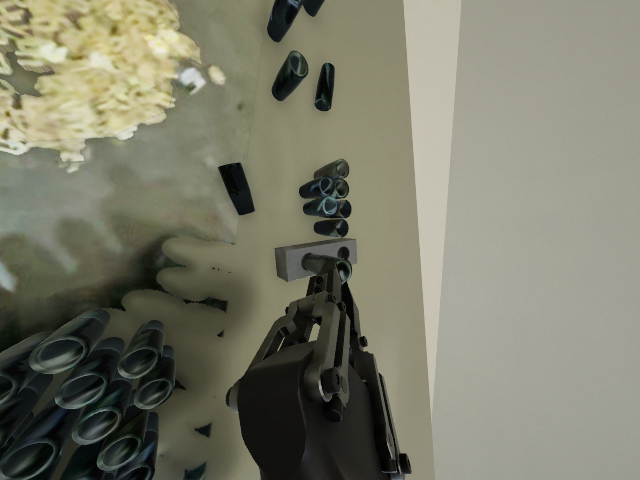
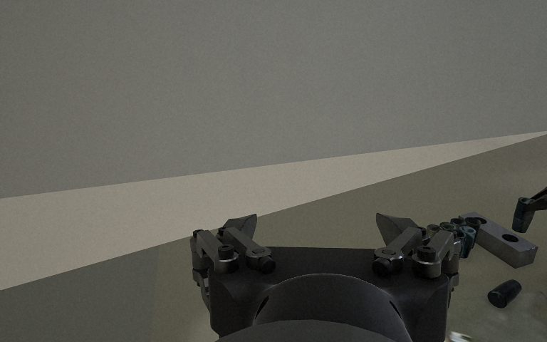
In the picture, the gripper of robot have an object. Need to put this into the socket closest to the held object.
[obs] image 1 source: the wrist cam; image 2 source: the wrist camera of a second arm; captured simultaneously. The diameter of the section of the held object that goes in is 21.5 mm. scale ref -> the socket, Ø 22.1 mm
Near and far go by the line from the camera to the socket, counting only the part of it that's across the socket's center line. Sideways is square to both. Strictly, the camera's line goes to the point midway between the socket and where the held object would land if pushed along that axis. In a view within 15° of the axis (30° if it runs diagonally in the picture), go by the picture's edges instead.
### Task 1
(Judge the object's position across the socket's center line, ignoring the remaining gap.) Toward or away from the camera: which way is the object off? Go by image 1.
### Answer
Toward the camera

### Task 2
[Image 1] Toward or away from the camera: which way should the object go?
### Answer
Away from the camera
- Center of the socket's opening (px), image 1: (309, 261)
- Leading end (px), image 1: (311, 262)
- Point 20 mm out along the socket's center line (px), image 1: (318, 264)
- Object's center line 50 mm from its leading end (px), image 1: (340, 271)
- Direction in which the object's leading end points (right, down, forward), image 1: [-0.56, -0.06, 0.83]
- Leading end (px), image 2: (518, 229)
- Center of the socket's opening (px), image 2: (510, 238)
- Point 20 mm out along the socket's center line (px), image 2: (513, 228)
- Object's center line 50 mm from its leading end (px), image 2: (527, 202)
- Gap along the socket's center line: 26.4 mm
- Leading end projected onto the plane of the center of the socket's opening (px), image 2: (514, 243)
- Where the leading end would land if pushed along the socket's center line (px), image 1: (300, 258)

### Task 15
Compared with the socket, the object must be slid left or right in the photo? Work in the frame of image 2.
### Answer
Left

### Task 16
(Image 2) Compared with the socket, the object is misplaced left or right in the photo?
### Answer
Right
